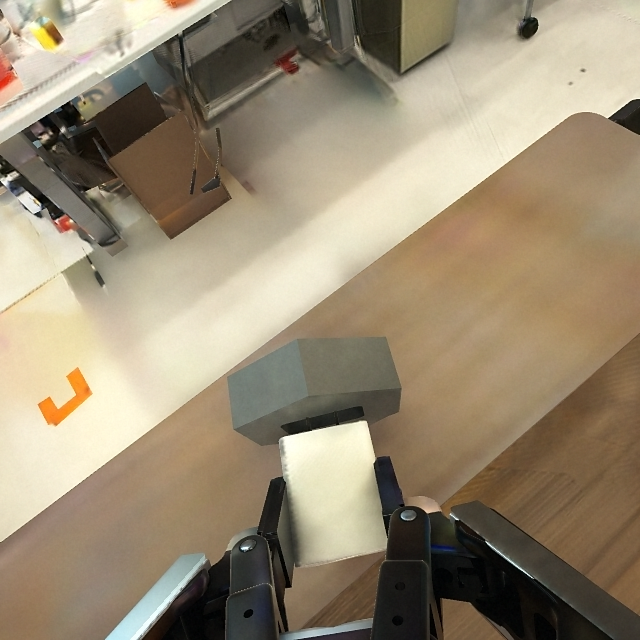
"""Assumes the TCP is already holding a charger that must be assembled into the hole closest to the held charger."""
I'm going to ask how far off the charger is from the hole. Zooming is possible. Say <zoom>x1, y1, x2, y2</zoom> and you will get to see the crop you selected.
<zoom>100, 320, 390, 610</zoom>
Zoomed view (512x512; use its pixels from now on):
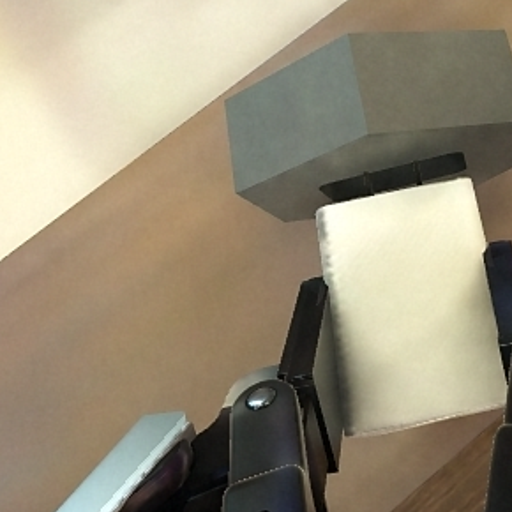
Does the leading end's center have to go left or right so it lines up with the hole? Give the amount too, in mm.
0.5 mm right
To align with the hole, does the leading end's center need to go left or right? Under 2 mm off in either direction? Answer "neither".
neither
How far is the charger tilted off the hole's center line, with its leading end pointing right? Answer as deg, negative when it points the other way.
1
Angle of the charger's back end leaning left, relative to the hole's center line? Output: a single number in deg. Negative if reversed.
1
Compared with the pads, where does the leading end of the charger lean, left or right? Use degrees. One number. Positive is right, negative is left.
-2
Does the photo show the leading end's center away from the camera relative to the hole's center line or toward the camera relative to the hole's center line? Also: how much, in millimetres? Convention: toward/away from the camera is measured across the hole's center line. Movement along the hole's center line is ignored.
12.4 mm toward
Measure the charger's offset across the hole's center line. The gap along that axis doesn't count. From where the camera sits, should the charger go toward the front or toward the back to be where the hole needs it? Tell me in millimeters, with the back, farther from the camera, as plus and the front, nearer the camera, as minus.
+12.4 mm
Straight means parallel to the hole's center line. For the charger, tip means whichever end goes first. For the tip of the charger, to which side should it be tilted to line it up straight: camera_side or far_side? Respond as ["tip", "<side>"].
["tip", "camera_side"]
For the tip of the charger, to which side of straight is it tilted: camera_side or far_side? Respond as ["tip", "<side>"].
["tip", "far_side"]
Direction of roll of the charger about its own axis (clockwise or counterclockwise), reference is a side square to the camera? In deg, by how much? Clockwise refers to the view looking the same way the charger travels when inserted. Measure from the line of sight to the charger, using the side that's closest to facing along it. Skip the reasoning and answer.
4° counterclockwise
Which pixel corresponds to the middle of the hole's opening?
(395, 178)
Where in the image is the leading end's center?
(391, 169)
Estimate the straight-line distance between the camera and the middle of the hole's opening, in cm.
20.8 cm
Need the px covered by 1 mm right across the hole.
3.7
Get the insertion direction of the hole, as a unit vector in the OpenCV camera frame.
[-0.21, -0.87, 0.44]
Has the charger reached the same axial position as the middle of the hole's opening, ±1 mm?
yes
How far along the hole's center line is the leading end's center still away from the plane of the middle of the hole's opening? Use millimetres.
0.4 mm
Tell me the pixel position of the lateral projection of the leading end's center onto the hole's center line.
(395, 179)
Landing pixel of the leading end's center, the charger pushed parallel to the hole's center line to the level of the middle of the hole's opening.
(390, 167)
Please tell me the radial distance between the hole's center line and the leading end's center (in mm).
12.4
